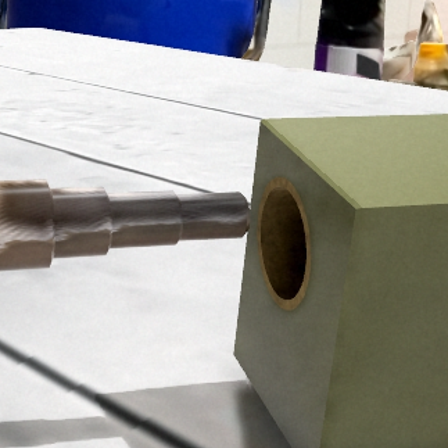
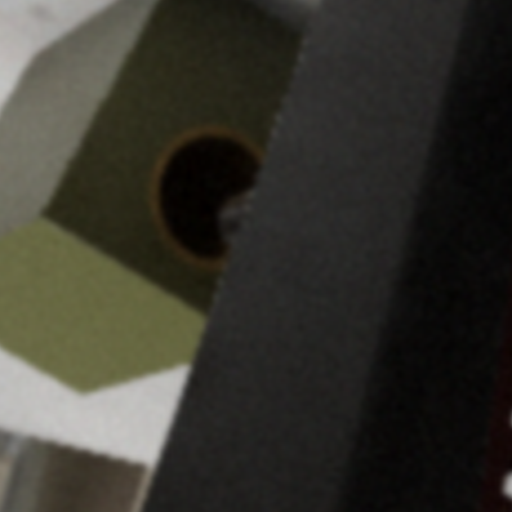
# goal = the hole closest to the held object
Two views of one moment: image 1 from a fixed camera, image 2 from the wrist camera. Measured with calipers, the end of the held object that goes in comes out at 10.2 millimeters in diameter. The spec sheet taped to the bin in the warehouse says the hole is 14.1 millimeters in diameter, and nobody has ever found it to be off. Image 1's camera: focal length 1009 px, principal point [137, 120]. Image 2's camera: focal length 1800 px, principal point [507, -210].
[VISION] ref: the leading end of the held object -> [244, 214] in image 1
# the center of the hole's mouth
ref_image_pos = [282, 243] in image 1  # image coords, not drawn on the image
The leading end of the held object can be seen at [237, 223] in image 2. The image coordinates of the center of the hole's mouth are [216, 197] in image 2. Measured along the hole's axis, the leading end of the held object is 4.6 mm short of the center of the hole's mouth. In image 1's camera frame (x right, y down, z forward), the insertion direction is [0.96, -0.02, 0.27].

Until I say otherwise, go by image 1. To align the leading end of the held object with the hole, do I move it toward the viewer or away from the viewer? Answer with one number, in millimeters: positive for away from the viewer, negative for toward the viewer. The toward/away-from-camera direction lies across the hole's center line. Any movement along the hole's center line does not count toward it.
0
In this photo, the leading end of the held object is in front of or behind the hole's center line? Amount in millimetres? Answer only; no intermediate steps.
0 mm
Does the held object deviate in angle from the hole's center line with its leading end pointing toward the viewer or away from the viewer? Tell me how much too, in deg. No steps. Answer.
Toward, 4°
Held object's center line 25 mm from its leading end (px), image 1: [43, 223]
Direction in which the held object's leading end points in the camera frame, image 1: [0.98, -0.03, 0.21]
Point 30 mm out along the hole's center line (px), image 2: [350, 139]
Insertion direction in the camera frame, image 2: [-0.57, 0.36, 0.74]
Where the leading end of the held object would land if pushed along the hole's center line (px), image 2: [219, 231]
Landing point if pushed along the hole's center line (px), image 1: [278, 212]
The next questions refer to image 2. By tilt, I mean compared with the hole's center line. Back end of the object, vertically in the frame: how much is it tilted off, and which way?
2°, down
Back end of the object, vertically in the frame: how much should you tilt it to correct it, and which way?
2°, up
